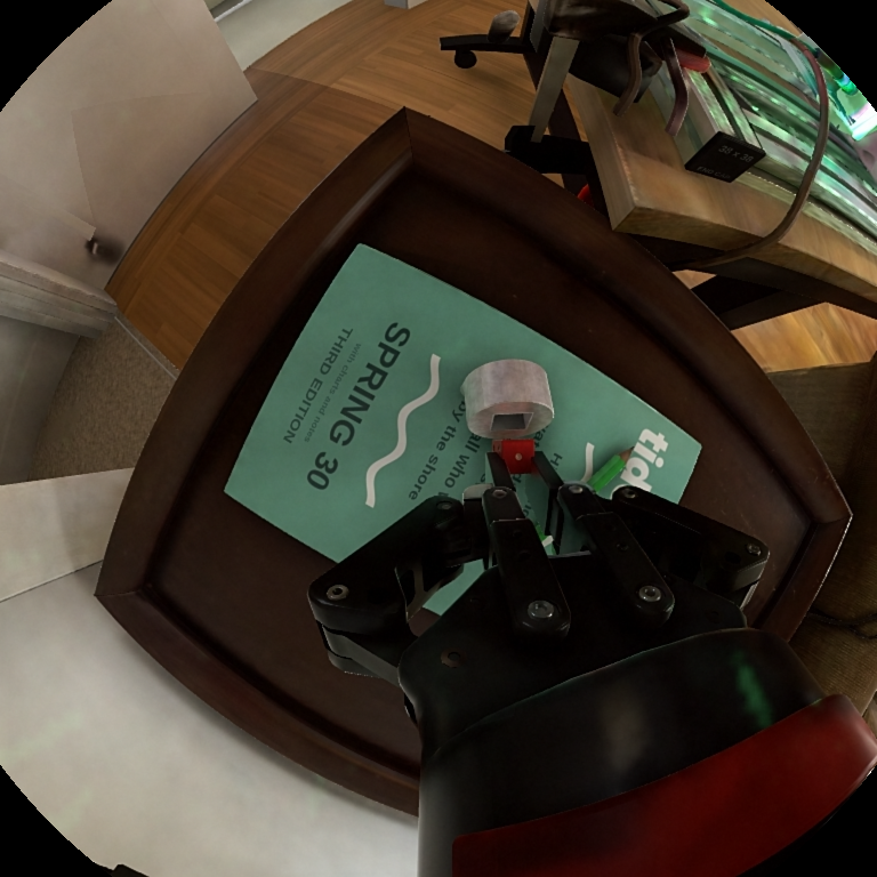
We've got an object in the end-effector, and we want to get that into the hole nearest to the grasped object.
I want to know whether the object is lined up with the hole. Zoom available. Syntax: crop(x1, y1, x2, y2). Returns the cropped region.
crop(430, 400, 550, 520)
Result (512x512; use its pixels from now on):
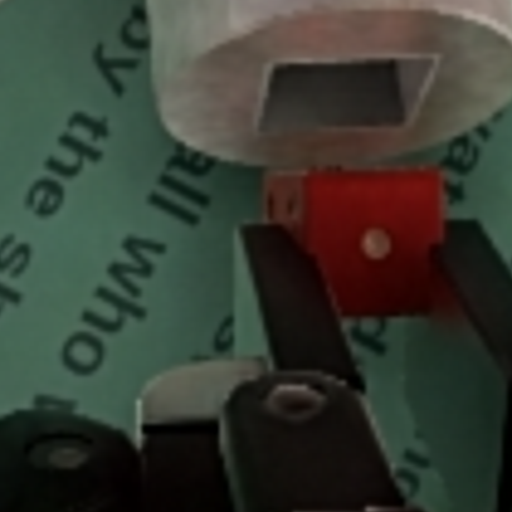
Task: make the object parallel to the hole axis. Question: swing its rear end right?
Yes
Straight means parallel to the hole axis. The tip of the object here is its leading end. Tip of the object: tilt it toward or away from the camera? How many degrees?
Away, 21°
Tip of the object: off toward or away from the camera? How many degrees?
Toward, 21°
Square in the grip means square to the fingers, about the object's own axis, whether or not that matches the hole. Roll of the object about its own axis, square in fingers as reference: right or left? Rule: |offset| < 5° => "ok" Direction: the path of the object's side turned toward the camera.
Right
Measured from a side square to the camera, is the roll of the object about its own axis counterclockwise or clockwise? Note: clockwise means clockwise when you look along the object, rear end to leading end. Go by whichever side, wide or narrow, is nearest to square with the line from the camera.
Clockwise
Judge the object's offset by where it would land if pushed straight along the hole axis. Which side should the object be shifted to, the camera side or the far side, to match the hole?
The camera side, 9.0 mm.
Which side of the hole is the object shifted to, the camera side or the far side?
The far side, 9.0 mm.
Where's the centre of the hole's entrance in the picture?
(343, 96)
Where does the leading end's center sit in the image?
(350, 170)
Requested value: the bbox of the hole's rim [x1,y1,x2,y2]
[257, 57, 435, 132]
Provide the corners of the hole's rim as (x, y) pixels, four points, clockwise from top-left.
(272, 64), (435, 57), (406, 124), (257, 132)
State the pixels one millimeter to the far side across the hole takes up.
4.1
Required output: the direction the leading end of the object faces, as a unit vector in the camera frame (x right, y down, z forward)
[-0.03, -1.00, 0.01]
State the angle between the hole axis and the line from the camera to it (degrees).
66°
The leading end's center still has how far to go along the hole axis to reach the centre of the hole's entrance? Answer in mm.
4.3 mm
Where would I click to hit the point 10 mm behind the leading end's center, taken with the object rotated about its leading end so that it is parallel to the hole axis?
(361, 261)
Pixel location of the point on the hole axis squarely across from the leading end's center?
(348, 136)
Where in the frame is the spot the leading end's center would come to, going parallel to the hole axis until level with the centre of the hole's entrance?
(345, 131)
